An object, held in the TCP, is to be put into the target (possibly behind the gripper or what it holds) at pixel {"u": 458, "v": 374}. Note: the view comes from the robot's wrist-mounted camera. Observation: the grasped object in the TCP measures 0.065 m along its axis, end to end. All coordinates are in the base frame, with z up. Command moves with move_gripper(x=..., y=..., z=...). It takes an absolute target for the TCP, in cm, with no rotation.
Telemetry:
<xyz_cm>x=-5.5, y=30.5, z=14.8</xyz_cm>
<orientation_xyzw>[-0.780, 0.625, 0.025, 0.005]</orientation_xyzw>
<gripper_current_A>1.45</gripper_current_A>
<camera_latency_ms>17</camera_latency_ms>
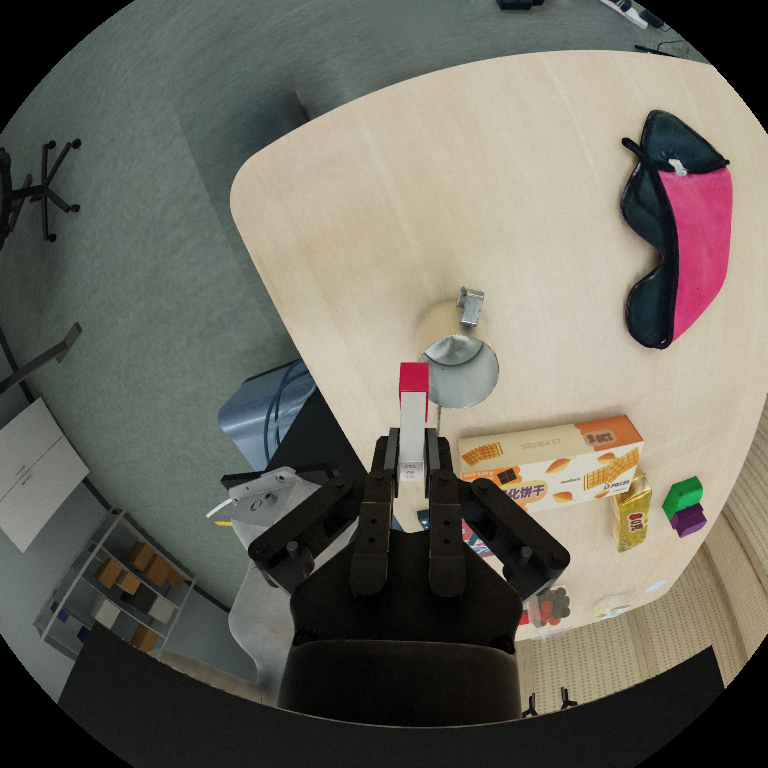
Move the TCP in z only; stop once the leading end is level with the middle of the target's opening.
move_gripper(x=-5.5, y=30.5, z=12.7)
